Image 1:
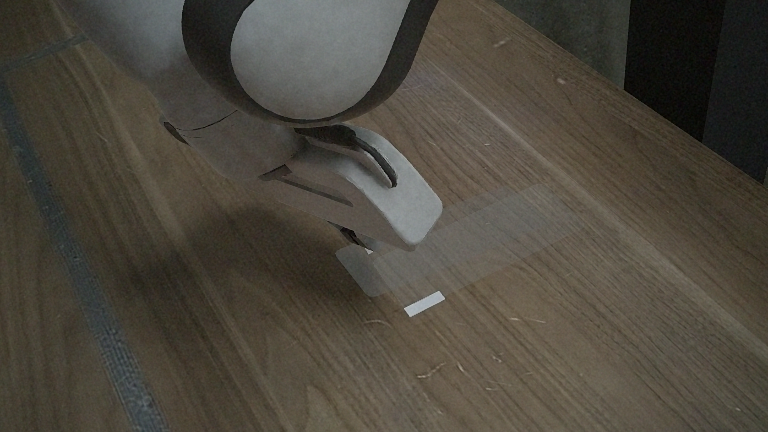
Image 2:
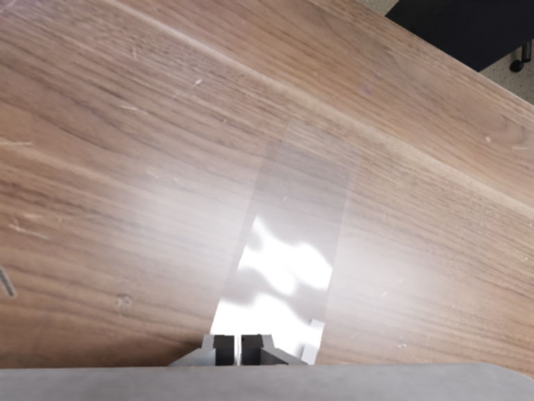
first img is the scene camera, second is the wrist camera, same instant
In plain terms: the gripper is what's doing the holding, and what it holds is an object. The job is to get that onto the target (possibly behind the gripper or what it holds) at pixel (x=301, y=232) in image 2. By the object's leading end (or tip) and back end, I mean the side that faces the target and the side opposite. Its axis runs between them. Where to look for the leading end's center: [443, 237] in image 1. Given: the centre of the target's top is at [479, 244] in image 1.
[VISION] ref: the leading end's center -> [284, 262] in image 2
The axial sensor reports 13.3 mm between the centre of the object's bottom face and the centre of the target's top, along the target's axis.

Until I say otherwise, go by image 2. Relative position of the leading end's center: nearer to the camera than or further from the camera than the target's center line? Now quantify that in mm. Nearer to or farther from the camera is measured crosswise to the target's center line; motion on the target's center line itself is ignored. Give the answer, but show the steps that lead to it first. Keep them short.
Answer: Image 2: leading end at [284, 262], target at [301, 232]
Image 1: leading end at [443, 237], target at [479, 244]
Let g be the gap along the axis, d the offset away from image 2's camera, and s the offset downward in image 2
s ≈ 14.8 mm
In image 2 it looks -14.1 mm out along the axis: 0.45 g + 0.89 d - 0.06 s = -14.1
In image 1 it looks 7.0 mm out along the axis: 0.68 g - 0.34 d - 0.64 s = 7.0
Solving: g = 13.4 mm, d = -21.6 mm
=> Nearer, 21.6 mm
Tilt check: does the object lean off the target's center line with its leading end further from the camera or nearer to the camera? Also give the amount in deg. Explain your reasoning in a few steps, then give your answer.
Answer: Leading end at [284, 262]
30 mm back along its center line: [305, 250]
If it were straight, that would be at [308, 258]
The difference has a component of 0.7 px nearer to the camera
At about 1.78 px/mm, that's 0.7 / 1.78 = 0.4 mm
Its back end leans asin(0.4 / 30) = 1° that way, so its leading end points further from the camera
=> Further, 1°
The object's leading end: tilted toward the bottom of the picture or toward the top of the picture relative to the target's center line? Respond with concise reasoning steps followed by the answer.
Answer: Leading end at [284, 262]
30 mm back along its center line: [305, 250]
If it were straight, that would be at [308, 258]
The difference has a component of 8.4 px toward the top of the picture
At about 2.02 px/mm, that's 8.4 / 2.02 = 4.2 mm
Its back end leans asin(4.2 / 30) = 8° that way, so its leading end points toward the bottom of the picture
=> Down
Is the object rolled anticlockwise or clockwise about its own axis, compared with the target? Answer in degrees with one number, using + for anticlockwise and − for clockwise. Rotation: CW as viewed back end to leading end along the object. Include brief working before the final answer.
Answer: Across its leading end, its midline runs from [236, 245] to [331, 278]
Matched to the target, that would run from [236, 244] to [330, 279]
So it's rolled about 2° anticlockwise
=> 2
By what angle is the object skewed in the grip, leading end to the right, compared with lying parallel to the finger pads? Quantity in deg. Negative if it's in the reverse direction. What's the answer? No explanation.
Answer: -12
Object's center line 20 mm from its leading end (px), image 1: [442, 216]
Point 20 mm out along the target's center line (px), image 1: [478, 225]
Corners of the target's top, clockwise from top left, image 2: [291, 113], [367, 152], [312, 372], [212, 339]
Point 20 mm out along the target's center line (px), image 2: [315, 228]
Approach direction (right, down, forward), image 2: [-0.35, 0.22, 0.91]
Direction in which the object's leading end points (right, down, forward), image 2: [-0.30, 0.35, 0.89]
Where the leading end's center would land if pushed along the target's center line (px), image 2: [276, 263]
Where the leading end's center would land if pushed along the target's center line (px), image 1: [444, 250]
